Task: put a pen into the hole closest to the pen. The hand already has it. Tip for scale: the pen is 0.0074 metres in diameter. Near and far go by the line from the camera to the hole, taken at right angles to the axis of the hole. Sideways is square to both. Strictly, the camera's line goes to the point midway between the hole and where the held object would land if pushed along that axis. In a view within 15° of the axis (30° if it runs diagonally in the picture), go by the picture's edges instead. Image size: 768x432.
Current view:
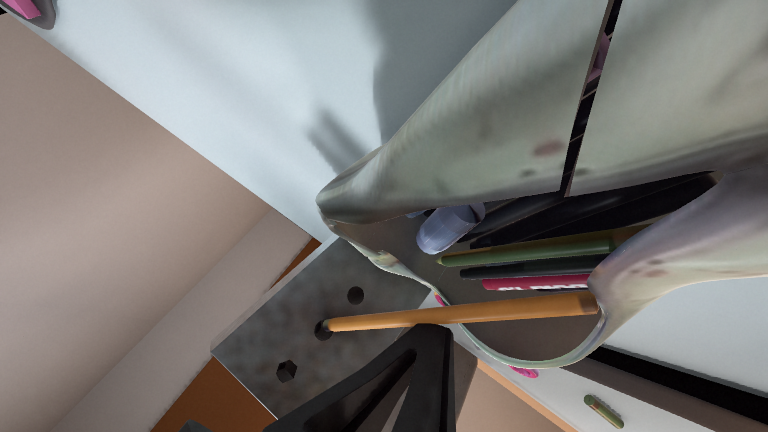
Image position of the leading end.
(325, 325)

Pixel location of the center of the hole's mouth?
(324, 330)

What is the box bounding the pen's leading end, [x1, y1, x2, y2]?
[321, 319, 329, 331]

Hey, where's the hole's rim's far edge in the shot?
(333, 333)

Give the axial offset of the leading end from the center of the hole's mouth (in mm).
1.0

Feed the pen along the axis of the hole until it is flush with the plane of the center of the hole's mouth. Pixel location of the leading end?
(325, 325)

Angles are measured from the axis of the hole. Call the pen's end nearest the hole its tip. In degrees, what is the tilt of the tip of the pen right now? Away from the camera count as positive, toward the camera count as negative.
-19°
